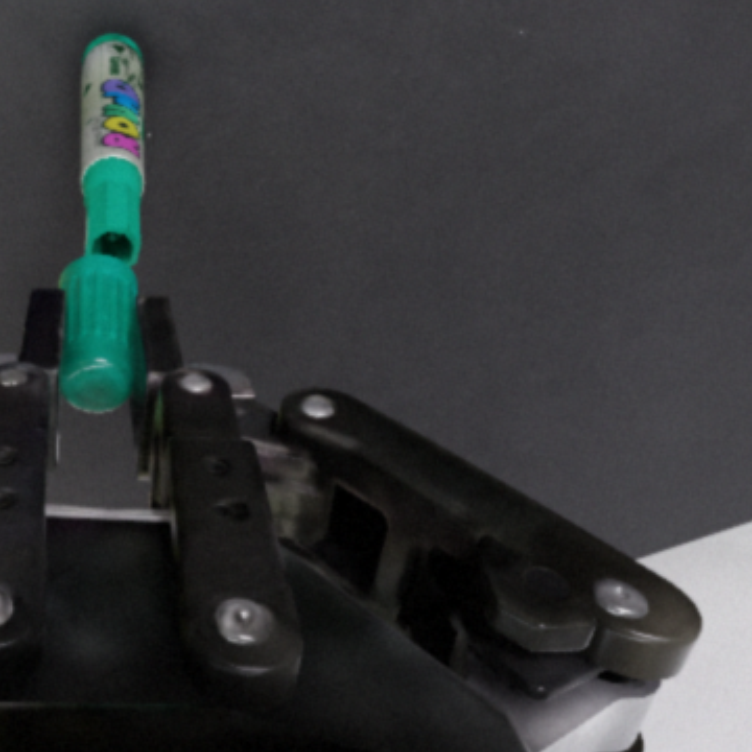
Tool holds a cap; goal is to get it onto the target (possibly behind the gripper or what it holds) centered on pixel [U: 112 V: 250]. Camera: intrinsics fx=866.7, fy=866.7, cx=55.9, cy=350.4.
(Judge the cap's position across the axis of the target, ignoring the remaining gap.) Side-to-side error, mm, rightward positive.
-3 mm

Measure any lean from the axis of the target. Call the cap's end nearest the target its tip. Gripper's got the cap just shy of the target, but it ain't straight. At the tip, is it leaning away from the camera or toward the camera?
Toward

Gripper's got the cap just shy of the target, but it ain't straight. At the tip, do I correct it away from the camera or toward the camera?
Away
